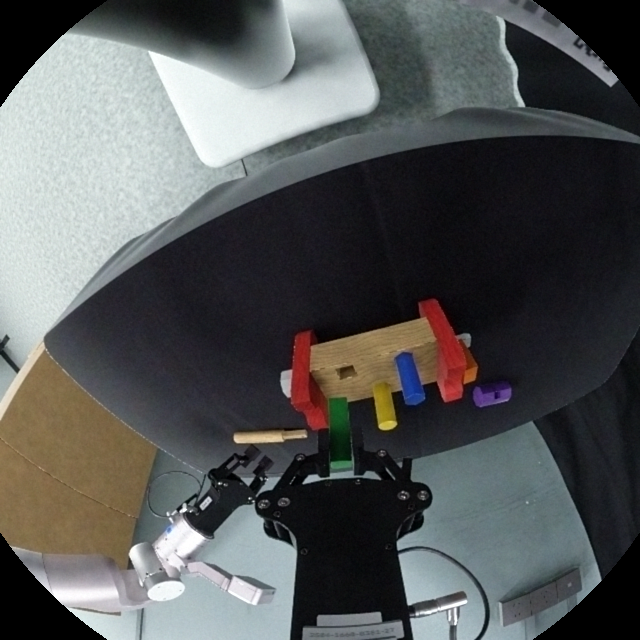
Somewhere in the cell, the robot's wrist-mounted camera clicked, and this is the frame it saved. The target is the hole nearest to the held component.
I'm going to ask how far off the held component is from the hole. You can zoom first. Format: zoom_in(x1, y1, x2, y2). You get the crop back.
zoom_in(280, 340, 410, 470)
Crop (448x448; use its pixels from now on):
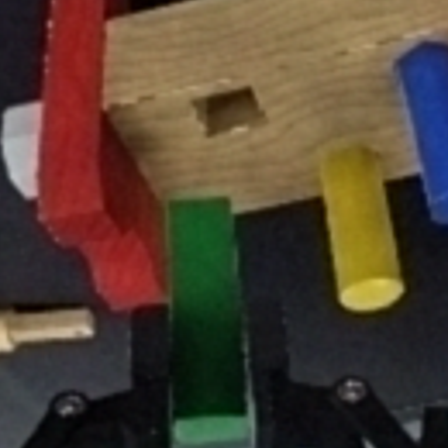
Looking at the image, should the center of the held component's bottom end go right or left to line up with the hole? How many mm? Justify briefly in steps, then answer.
Leading end at (199, 213), hole at (229, 112)
Gap along the axis ≈ 25.2 mm
Pushed straight in, it lands at (195, 128)
Its miss has a component of 34.6 px left
Scale that way ≈ 4.02 px/mm
Offset = 34.6 / 4.02 = 8.6 mm
=> right, 8.6 mm
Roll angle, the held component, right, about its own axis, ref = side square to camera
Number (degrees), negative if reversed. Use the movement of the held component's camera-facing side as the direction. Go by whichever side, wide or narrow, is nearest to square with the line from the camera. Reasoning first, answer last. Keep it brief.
Across its leading end, its midline runs from (167, 215) to (231, 210)
Square to the camera, that would run from (167, 215) to (231, 211)
So it's rolled about 1° left
=> -1
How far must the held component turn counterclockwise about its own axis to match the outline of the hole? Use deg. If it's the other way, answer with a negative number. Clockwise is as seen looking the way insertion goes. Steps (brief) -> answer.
Across its leading end, its midline runs from (167, 215) to (231, 210)
Matched to the hole, that would run from (169, 219) to (230, 206)
So it's rolled about 13° clockwise
=> 13
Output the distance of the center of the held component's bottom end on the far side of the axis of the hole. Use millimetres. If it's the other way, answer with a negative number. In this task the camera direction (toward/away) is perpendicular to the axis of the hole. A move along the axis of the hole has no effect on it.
5.8
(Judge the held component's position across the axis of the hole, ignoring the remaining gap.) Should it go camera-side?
Yes.
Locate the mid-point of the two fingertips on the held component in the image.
(206, 335)
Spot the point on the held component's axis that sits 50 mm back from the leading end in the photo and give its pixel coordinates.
(211, 412)
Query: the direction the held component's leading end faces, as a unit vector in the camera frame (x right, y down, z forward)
[-0.01, -0.64, 0.77]
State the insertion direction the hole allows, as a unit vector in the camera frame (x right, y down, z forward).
[0.00, -0.64, 0.77]
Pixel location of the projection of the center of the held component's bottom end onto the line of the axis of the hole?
(236, 197)
